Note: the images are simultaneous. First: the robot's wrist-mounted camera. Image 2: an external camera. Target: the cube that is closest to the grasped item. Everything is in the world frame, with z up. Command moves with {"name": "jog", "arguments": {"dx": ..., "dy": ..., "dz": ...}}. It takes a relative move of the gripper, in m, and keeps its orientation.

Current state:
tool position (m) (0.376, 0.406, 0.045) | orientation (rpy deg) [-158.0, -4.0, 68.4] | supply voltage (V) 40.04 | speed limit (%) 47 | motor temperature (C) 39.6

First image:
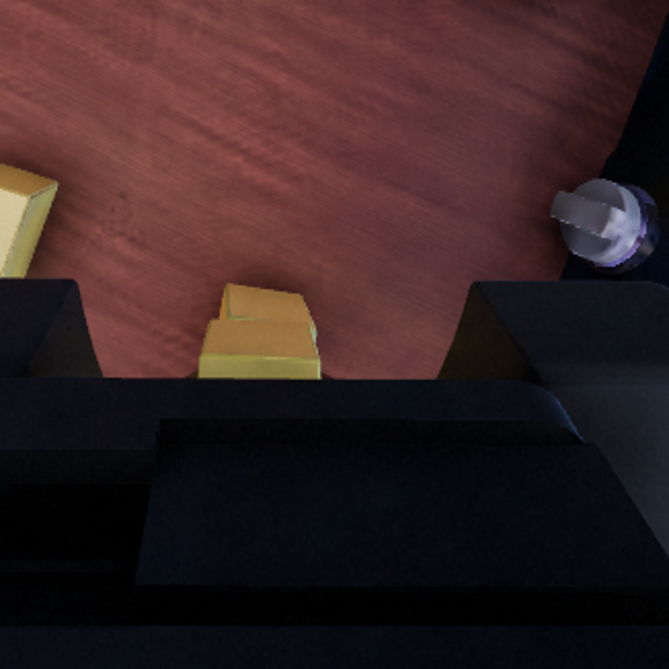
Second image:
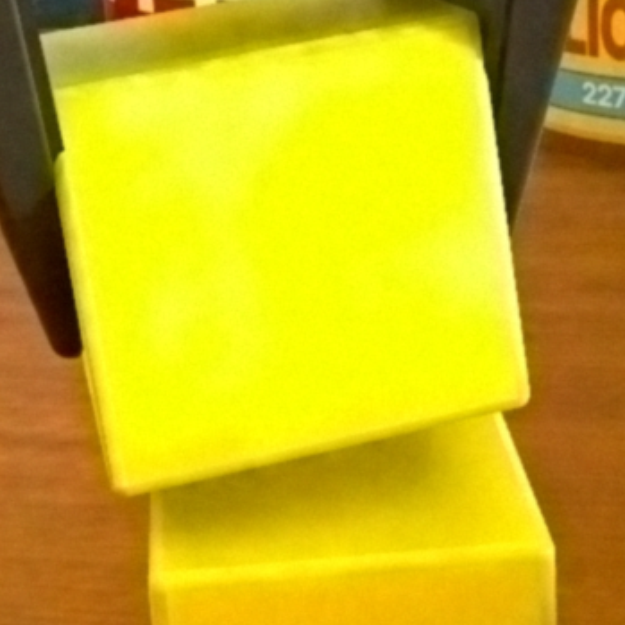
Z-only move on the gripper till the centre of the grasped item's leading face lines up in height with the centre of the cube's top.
{"name": "jog", "arguments": {"dx": 0.000, "dy": 0.000, "dz": -0.005}}
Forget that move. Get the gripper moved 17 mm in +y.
{"name": "jog", "arguments": {"dx": 0.000, "dy": 0.017, "dz": 0.000}}
